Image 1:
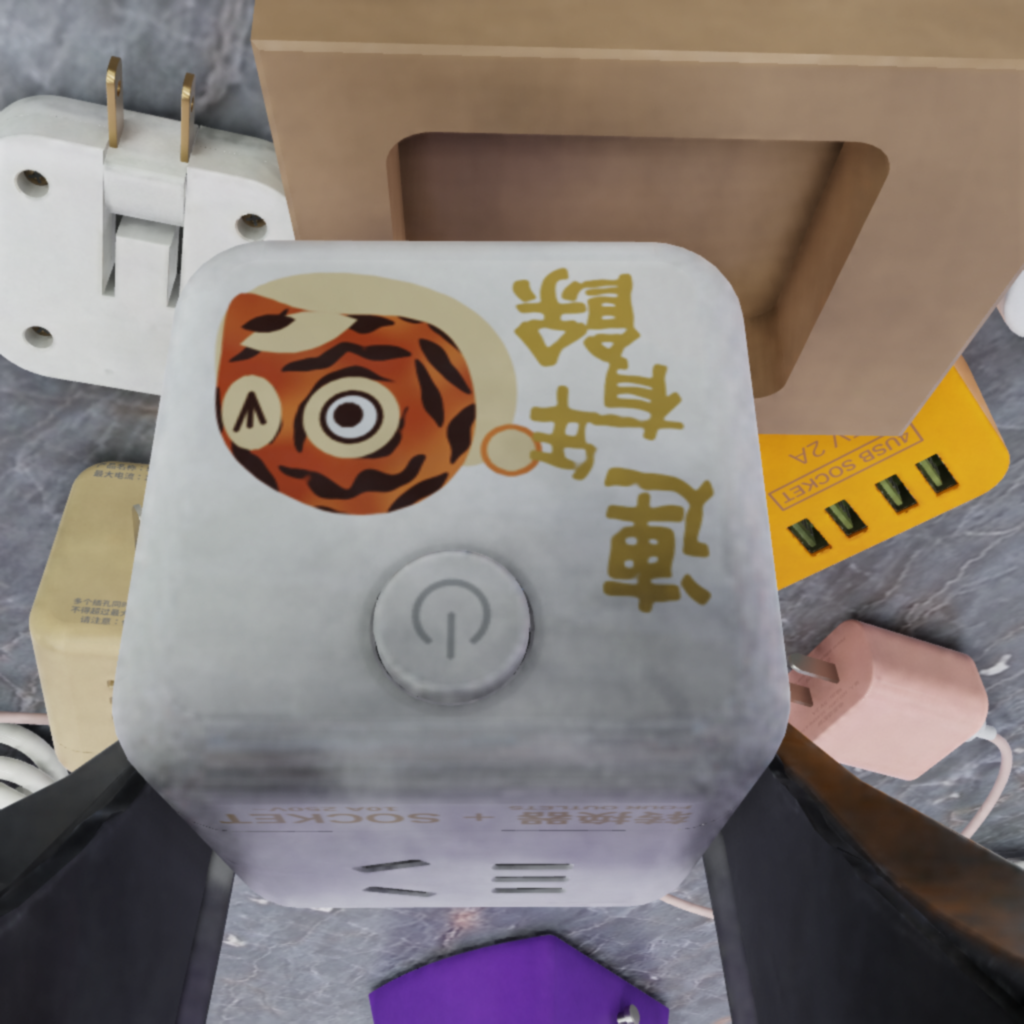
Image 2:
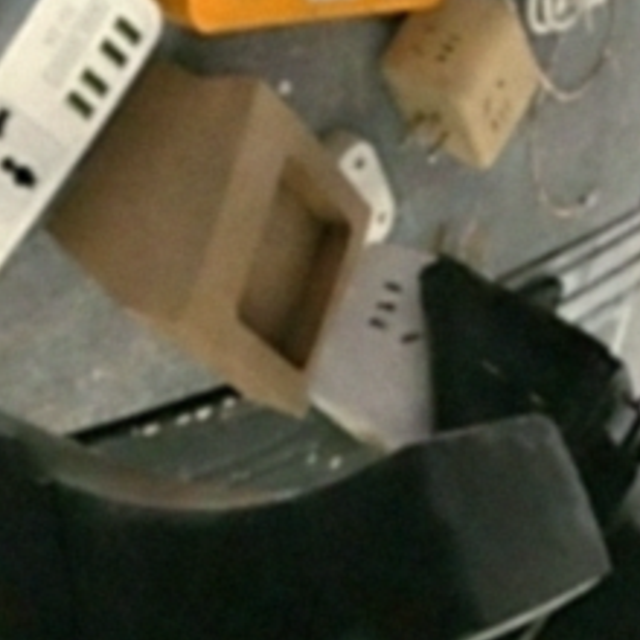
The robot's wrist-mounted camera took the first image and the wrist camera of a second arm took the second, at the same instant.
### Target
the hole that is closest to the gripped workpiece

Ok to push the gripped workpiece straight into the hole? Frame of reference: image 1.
Not yet. Swing the gripped workpiece's back end 4° away from the viewer, pivoting on its leading end. Shift the gripped workpiece 19.8 mm to the right and 15.9 mm away from the viewer. Then slide it straight in.

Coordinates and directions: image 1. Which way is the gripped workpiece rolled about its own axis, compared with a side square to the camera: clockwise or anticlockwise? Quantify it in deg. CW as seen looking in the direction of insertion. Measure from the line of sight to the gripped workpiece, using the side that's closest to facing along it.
anticlockwise, 2°
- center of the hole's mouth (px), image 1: (615, 288)
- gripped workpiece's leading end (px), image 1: (466, 382)
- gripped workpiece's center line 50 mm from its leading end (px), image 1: (460, 787)
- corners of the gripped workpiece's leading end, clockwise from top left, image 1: (221, 228), (697, 231), (638, 491), (300, 490)
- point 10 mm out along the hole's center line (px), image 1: (617, 349)
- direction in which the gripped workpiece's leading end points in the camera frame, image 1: [-0.01, -0.88, 0.47]
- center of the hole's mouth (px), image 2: (299, 267)
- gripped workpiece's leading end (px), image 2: (358, 339)
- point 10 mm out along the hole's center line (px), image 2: (320, 272)
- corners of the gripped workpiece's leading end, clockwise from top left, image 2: (361, 241), (406, 294), (350, 428), (301, 389)
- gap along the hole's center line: 24.2 mm
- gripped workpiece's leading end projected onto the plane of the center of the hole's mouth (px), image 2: (308, 326)
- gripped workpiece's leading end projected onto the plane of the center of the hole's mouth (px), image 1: (469, 221)
